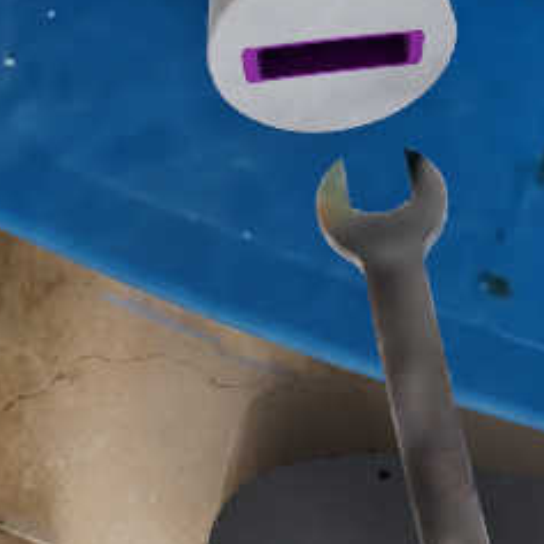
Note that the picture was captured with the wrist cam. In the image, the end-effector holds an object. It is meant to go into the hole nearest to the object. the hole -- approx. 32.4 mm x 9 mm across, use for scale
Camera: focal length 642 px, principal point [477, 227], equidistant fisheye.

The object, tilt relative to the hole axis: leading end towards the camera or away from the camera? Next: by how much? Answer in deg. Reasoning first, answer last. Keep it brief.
Leading end at [373, 156]
50 mm back along its center line: [416, 374]
If it were straight, that would be at [420, 371]
The difference has a component of 1.3 px away from the camera
At about 1.34 px/mm, that's 1.3 / 1.34 = 1.0 mm
Its back end leans asin(1.0 / 50) = 1° that way, so its leading end points towards the camera
=> Towards, 1°
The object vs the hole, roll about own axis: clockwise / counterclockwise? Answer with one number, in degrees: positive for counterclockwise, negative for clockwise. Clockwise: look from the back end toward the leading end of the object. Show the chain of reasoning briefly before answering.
Across its leading end, its midline runs from [331, 164] to [415, 149]
Matched to the hole, that would run from [331, 161] to [415, 152]
So it's rolled about 6° counterclockwise
=> +6
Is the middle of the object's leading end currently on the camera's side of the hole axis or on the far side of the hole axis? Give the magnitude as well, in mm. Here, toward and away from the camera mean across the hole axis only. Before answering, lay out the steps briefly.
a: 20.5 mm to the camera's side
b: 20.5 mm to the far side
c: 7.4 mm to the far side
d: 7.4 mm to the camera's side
Leading end at [373, 156], hole at [333, 55]
Gap along the axis ≈ 13.2 mm
Pushed straight in, it lands at [364, 111]
Its miss has a component of 60.3 px away from the camera
Scale that way ≈ 2.94 px/mm
Offset = 60.3 / 2.94 = 20.5 mm
=> b
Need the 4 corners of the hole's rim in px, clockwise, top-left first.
[254, 50], [411, 33], [408, 62], [259, 79]
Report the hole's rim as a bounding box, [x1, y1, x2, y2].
[254, 33, 411, 79]
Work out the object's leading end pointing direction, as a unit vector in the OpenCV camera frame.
[-0.23, -0.88, 0.43]
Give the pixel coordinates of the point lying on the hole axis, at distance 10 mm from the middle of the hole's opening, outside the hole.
[339, 91]
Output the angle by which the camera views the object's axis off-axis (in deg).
57°
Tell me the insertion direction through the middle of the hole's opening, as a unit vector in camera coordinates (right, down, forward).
[-0.25, -0.86, 0.44]
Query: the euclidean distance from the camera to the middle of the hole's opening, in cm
13.7 cm
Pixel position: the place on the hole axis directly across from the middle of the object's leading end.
[341, 103]
